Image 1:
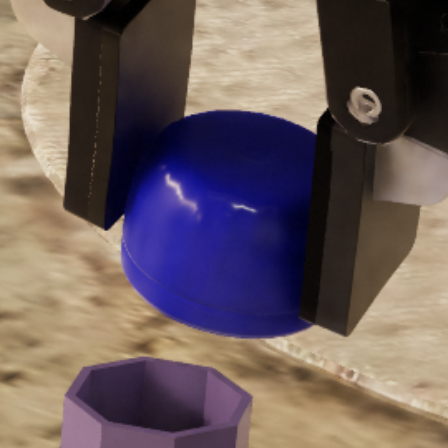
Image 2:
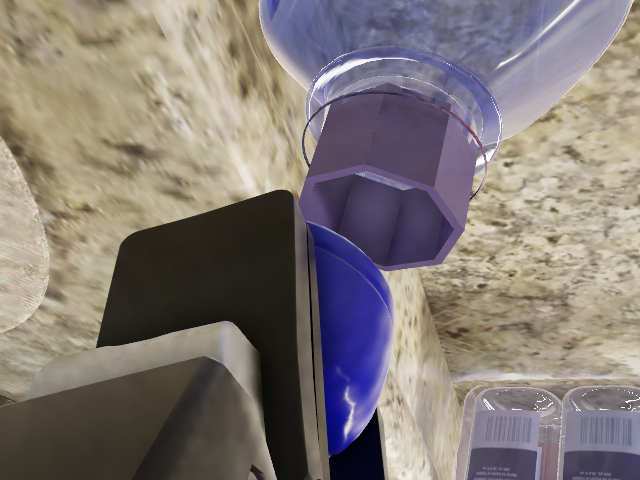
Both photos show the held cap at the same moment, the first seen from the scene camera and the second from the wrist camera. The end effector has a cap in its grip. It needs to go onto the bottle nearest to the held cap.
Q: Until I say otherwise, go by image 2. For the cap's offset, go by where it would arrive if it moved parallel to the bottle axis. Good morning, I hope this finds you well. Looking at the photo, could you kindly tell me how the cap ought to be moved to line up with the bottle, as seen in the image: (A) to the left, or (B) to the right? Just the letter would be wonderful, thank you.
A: B
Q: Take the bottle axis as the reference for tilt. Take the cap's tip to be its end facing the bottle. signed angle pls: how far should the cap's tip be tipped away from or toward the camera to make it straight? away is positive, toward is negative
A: -10°
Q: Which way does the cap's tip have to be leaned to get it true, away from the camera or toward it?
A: Toward
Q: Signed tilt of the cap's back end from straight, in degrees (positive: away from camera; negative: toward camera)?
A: -10°
